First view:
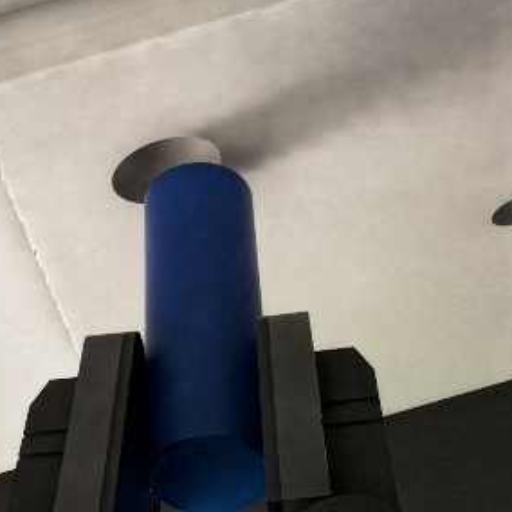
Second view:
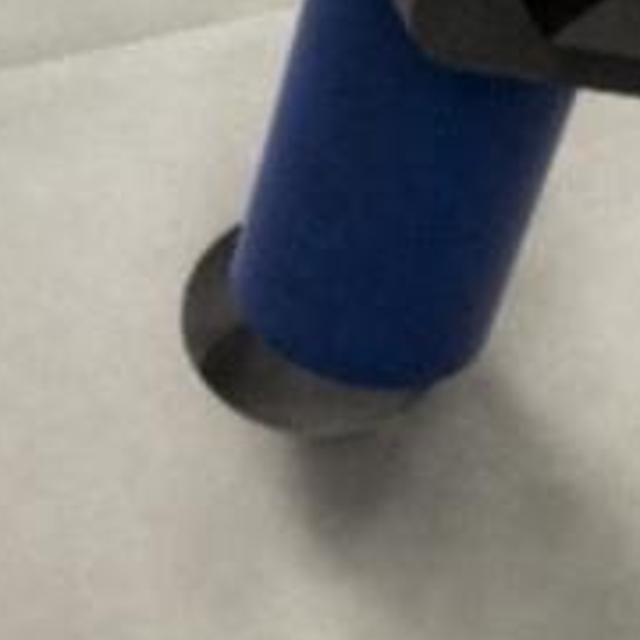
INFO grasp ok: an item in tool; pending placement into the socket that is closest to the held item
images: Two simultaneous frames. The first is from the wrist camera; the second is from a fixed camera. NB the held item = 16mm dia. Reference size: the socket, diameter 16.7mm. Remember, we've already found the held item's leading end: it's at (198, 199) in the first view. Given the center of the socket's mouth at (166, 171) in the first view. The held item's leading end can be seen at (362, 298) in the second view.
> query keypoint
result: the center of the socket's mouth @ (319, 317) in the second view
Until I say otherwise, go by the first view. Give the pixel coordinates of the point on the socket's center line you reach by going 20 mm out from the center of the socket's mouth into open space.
(201, 283)

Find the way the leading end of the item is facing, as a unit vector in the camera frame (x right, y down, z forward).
[0.01, -0.65, 0.76]

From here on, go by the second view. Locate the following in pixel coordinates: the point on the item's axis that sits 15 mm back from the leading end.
(417, 125)

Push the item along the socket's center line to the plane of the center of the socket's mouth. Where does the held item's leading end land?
(358, 352)

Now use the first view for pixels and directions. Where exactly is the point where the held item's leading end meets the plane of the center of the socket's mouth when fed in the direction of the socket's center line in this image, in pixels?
(185, 160)

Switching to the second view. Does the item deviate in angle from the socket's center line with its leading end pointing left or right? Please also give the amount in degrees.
left, 9 deg

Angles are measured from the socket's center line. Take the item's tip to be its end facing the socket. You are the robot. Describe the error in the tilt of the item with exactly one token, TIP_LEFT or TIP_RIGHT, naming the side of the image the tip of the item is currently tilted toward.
TIP_LEFT

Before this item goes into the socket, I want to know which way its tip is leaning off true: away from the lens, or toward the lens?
Toward the lens

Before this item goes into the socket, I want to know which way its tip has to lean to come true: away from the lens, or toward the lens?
Away from the lens

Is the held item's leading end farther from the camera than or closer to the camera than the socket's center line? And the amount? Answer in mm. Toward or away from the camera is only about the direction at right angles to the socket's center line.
closer, 2 mm

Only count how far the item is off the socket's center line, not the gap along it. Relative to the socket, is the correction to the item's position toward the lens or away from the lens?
Away from the lens

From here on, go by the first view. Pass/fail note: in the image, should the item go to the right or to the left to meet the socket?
To the left

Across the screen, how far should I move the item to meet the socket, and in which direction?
3 mm to the left
